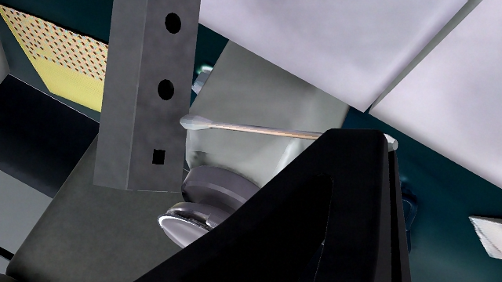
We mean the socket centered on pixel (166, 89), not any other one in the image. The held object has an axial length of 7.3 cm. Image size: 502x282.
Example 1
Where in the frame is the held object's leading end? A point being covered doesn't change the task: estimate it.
(182, 121)
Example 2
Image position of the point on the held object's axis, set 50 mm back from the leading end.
(311, 135)
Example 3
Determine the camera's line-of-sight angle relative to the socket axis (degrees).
39 degrees
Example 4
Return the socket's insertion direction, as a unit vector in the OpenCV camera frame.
[-0.74, -0.04, 0.68]
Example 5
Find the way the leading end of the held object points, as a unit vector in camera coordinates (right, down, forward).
[-0.71, -0.09, 0.70]
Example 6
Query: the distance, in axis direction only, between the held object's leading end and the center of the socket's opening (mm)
1.7 mm
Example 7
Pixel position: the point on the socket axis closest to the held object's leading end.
(169, 89)
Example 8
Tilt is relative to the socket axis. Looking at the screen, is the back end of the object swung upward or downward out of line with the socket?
downward
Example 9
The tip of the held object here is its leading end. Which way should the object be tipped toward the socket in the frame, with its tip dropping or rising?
dropping
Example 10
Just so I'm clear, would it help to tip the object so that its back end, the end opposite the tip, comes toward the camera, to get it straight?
No
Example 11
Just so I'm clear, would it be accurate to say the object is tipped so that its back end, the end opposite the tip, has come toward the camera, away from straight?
Yes
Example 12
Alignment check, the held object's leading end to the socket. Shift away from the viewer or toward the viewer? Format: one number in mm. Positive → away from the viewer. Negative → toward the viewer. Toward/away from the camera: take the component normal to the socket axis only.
-5.0
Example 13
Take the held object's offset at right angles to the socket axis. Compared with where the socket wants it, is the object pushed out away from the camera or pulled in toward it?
Pushed out
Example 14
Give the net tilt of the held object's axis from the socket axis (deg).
3 degrees
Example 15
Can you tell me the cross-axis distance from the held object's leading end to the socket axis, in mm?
10.6 mm
